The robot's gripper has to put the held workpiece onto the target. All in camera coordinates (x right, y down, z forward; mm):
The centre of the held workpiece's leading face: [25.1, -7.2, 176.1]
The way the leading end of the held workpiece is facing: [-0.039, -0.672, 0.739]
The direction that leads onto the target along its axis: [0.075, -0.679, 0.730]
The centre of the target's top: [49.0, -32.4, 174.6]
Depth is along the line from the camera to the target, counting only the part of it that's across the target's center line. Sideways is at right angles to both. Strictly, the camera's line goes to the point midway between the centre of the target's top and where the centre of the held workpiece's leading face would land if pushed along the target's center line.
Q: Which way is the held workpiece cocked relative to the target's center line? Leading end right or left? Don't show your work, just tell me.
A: left
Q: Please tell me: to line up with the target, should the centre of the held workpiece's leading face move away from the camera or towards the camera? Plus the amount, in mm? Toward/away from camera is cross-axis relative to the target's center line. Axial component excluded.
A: 13.4 mm towards
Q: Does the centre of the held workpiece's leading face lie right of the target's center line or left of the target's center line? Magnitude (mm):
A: 26.7 mm left
